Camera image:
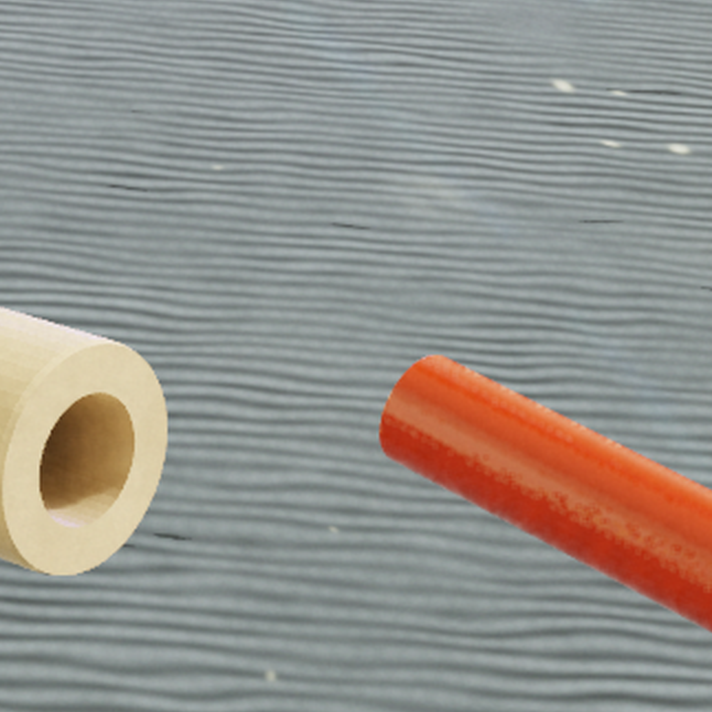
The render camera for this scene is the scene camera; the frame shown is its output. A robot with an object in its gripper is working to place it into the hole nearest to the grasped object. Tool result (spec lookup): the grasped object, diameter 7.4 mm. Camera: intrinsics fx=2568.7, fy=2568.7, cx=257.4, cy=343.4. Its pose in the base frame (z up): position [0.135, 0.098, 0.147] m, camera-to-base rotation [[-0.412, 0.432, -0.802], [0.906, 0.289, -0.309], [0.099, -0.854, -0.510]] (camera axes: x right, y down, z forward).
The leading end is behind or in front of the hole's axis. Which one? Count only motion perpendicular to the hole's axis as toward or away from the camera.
Behind
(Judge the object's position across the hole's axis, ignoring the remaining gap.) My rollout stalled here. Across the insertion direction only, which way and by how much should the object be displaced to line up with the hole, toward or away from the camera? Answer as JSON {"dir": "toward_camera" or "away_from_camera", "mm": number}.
{"dir": "toward_camera", "mm": 3.4}
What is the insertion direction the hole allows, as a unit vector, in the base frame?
[-0.26, -0.94, -0.20]
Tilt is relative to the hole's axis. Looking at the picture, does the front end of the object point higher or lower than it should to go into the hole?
higher
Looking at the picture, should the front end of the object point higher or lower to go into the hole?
lower
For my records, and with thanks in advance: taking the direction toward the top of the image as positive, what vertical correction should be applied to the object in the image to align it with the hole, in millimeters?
-9.7 mm
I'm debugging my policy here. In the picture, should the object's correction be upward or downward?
Downward
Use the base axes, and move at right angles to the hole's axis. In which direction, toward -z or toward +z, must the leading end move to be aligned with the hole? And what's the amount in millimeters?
6.2 mm -z
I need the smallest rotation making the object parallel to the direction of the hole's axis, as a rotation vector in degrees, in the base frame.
[8, -3, 4]
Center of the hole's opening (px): (87, 460)
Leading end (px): (416, 407)
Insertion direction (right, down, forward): [-0.77, -0.22, 0.60]
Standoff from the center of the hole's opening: 21.8 mm
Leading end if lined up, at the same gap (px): (342, 546)
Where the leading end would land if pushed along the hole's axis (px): (160, 333)
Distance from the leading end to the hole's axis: 10.3 mm
